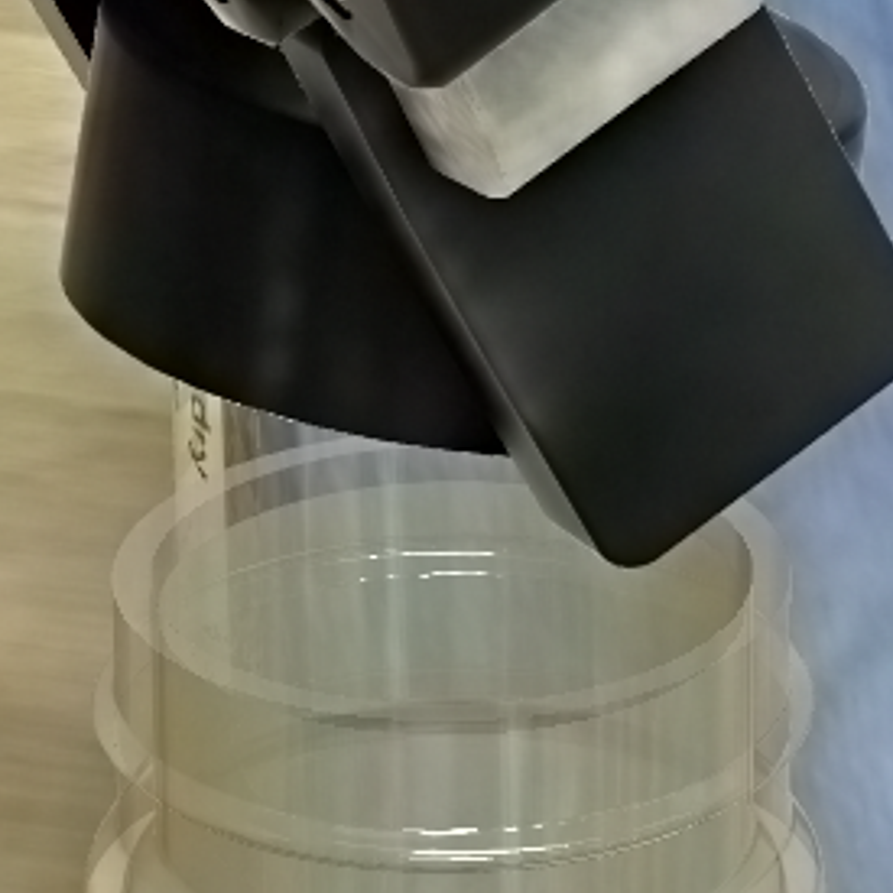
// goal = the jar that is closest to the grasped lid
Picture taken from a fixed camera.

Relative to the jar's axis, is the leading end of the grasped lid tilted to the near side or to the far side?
Near side
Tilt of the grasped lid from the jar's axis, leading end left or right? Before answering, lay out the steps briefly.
Leading end at (446, 323)
10 mm back along its center line: (471, 145)
If it were straight, that would be at (444, 149)
The difference has a component of 27.3 px right
At about 18.99 px/mm, that's 27.3 / 18.99 = 1.4 mm
Its rear end leans asin(1.4 / 10) = 8° that way, so its leading end points left
=> Left
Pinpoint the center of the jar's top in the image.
(451, 570)
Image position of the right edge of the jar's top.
(792, 566)
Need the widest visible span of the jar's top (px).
676 px
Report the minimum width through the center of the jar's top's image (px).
288 px
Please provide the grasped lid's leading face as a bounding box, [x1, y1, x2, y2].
[58, 191, 832, 463]
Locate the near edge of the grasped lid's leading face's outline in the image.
(453, 455)
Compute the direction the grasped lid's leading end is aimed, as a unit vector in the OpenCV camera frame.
[-0.13, 0.94, 0.31]
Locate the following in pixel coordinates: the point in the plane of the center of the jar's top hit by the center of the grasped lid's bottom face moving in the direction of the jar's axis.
(449, 570)
